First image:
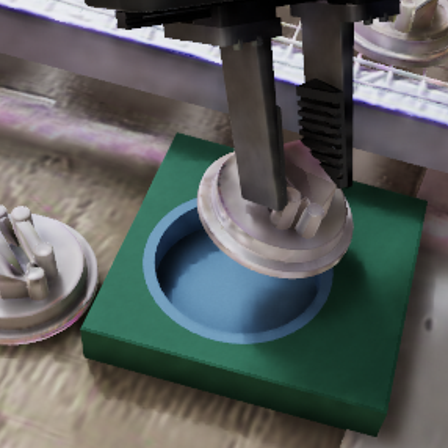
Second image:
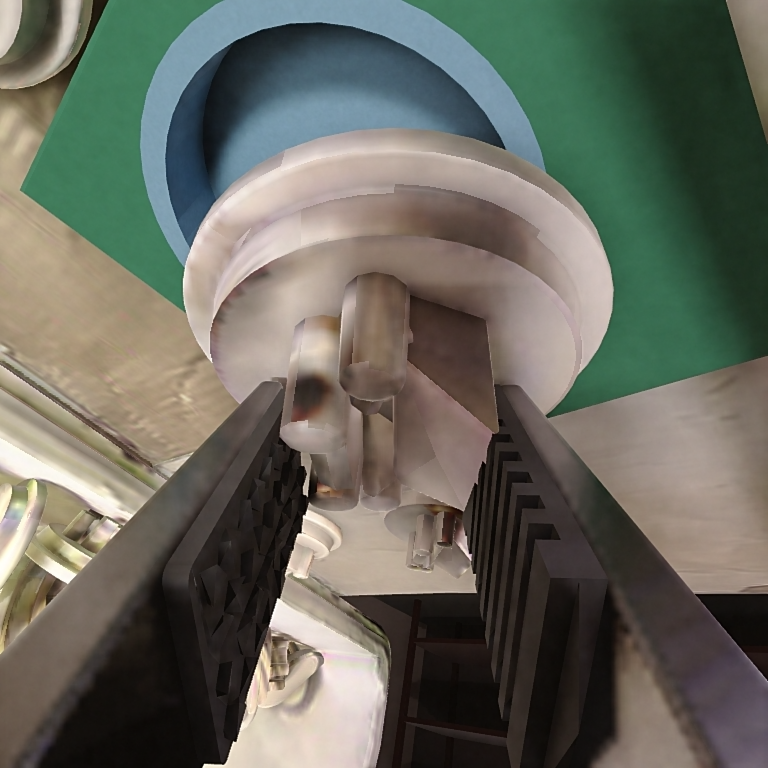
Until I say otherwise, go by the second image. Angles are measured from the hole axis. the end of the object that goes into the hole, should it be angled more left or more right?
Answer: right

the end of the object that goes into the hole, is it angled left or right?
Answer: left

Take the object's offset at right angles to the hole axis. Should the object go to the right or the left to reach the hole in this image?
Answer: The left

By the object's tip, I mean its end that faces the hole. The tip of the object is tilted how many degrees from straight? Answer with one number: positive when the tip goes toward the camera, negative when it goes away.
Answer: +2.6°

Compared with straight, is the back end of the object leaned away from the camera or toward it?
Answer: Away from the camera

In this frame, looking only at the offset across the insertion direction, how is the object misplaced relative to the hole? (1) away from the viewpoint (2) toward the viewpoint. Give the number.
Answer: 2

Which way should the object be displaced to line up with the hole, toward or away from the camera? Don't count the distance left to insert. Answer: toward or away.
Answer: away

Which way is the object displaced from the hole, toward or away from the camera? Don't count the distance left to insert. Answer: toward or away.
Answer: toward
